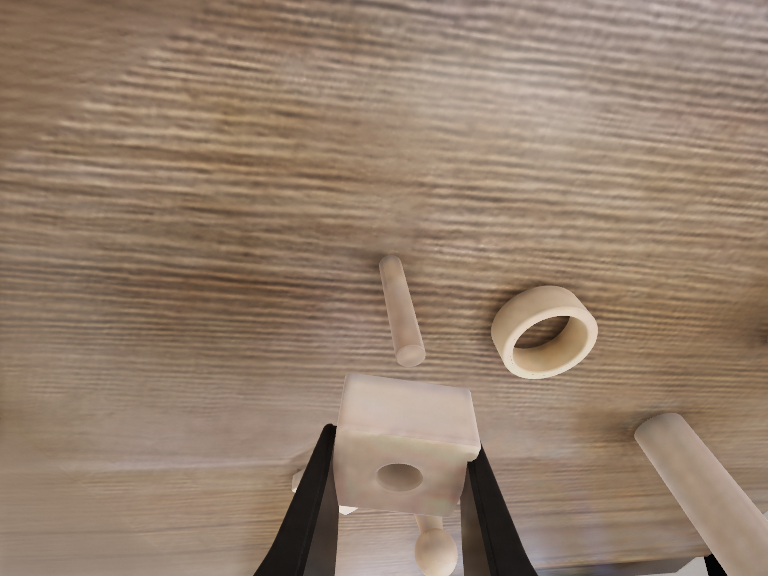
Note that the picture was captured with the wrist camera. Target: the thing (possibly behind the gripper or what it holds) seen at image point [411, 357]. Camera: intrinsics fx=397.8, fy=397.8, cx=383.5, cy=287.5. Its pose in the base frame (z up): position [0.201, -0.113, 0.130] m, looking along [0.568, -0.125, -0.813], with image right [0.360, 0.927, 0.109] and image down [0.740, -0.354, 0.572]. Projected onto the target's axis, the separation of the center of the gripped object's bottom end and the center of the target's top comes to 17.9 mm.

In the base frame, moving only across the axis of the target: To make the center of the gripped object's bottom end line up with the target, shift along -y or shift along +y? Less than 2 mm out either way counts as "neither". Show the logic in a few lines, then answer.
Move right ≈ 6.2 mm, along [0.21, 0.98, 0.00]
Move to the far side ≈ -2.7 mm, along [0.98, -0.21, 0.00]
y: 6.2 × 0.98 + -2.7 × -0.21 = 6.6 mm
Answer: +y
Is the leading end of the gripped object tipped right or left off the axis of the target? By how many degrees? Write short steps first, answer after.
Leading end at (399, 419)
10 mm back along its center line: (399, 455)
If it were straight, that would be at (406, 456)
The difference has a component of 5.9 px left
At about 4.33 px/mm, that's 5.9 / 4.33 = 1.4 mm
Its rear end leans asin(1.4 / 10) = 8° that way, so its leading end points right
Answer: right, 8°
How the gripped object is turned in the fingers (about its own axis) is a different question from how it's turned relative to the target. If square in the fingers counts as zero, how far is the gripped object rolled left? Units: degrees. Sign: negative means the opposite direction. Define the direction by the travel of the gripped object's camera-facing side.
-10
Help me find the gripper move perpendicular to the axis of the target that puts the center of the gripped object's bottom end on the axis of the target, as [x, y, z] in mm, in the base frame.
[-1.3, 6.6, 0.0]
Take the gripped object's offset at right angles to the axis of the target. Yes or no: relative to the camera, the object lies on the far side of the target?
Yes
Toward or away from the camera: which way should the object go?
Toward the camera
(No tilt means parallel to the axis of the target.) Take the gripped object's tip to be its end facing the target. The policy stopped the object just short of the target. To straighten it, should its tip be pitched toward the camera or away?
Its tip should be pitched toward the camera.
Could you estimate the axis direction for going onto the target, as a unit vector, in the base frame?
[0.00, 0.00, -1.00]
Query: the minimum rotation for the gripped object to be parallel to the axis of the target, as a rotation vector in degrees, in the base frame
[-7, 6, 0]
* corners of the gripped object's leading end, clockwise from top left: (345, 371), (473, 387), (445, 461), (336, 447)
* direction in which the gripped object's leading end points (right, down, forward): [0.04, -0.54, 0.84]
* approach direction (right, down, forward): [-0.11, -0.57, 0.81]
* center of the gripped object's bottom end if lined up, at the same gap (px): (423, 408)
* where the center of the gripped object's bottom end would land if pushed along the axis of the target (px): (391, 367)
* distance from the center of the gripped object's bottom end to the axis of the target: 6.8 mm
